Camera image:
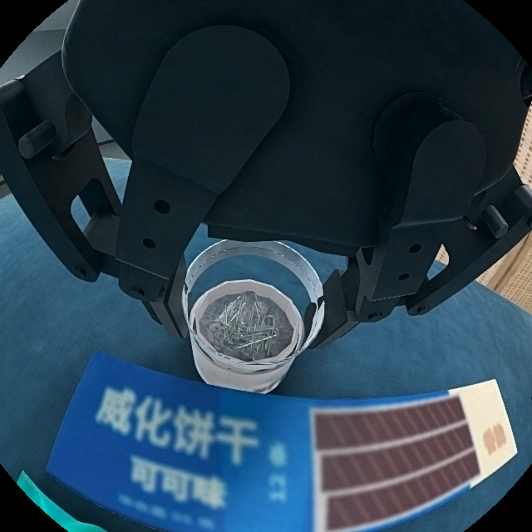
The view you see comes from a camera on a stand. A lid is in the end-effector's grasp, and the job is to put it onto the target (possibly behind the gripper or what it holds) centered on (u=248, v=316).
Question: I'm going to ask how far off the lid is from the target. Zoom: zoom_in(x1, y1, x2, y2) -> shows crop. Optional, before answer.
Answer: zoom_in(160, 220, 340, 400)
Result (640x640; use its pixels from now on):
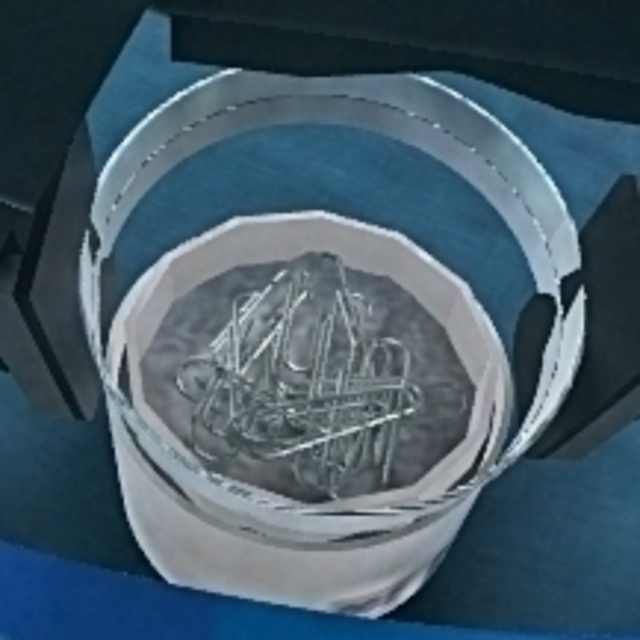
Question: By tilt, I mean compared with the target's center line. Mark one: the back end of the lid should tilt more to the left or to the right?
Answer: left
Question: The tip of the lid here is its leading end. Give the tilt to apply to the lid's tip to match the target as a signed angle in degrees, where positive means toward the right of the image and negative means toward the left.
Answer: +2°
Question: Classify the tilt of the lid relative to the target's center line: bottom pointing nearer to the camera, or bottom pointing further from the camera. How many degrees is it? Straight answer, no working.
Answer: 15° further
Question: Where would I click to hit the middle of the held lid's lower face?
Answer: [327, 304]
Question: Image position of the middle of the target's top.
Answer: [314, 341]
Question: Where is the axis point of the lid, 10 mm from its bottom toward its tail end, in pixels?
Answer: [338, 267]
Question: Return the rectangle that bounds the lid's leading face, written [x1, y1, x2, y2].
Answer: [99, 124, 543, 532]
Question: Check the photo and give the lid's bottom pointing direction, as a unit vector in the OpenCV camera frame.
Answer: [-0.17, 0.57, 0.80]
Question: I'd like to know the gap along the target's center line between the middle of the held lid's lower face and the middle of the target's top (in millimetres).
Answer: 8
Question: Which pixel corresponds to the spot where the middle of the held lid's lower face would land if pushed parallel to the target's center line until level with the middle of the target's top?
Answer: [321, 342]
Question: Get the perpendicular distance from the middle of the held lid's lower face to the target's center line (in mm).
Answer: 1
